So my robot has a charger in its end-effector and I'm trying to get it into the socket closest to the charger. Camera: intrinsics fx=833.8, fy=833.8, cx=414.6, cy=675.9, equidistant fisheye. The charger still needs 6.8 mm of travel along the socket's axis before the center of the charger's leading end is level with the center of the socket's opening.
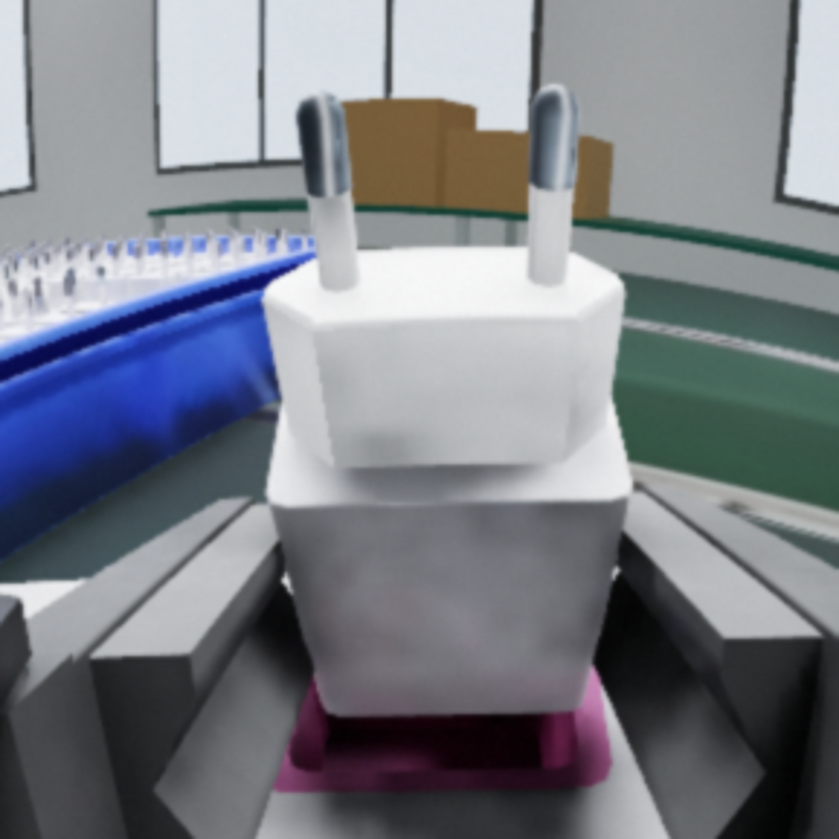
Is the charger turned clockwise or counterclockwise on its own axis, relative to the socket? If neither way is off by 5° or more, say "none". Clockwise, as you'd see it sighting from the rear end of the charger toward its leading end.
none

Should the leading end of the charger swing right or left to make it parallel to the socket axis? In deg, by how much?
Left, 1°

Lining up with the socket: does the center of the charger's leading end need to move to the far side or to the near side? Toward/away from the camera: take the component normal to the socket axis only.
Near side

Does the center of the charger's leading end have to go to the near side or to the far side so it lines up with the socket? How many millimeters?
Near side, 2.6 mm

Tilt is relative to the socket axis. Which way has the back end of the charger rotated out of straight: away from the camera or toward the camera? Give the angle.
Toward the camera, 3°

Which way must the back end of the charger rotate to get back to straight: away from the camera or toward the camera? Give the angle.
Away from the camera, 3°
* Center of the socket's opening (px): [431, 684]
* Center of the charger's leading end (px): [452, 644]
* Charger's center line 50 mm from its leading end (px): [445, 365]
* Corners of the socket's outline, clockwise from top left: [301, 612], [559, 608], [580, 767], [285, 771]
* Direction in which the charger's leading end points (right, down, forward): [0.05, 0.54, 0.84]
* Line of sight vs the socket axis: 35°
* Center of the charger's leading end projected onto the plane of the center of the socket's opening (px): [451, 671]
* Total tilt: 3°
